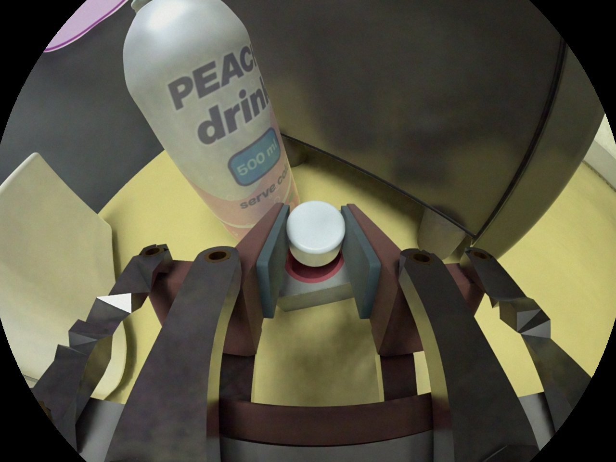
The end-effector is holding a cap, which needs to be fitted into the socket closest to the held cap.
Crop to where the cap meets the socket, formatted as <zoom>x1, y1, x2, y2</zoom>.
<zoom>270, 210, 390, 330</zoom>
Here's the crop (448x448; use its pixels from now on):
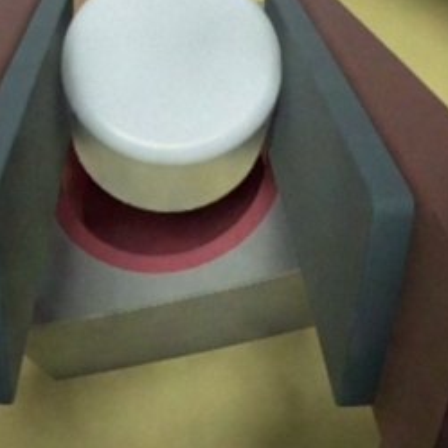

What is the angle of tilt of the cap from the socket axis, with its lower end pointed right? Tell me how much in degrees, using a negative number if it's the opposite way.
-7

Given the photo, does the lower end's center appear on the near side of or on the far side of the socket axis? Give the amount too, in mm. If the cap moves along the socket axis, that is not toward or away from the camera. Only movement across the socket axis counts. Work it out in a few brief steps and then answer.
Lower end at [167, 118], socket at [162, 160]
Gap along the axis ≈ 11.6 mm
Pushed straight in, it lands at [180, 158]
Its miss has a component of 4.5 px to the near side
Scale that way ≈ 5.83 px/mm
Offset = 4.5 / 5.83 = 0.8 mm
Answer: near side, 0.8 mm

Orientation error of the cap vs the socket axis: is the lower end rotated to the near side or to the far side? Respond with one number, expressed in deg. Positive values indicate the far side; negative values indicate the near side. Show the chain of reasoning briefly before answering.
Lower end at [167, 118]
20 mm back along its center line: [172, 54]
If it were straight, that would be at [139, 29]
The difference has a component of 30.1 px to the near side
At about 6.84 px/mm, that's 30.1 / 6.84 = 4.4 mm
Its rear end leans asin(4.4 / 20) = 13° that way, so its lower end points to the far side
Answer: 13
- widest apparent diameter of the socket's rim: 206 px
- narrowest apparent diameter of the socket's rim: 177 px
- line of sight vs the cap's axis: 21°
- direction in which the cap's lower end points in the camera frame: [0.00, 0.41, 0.91]
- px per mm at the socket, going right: 6.8
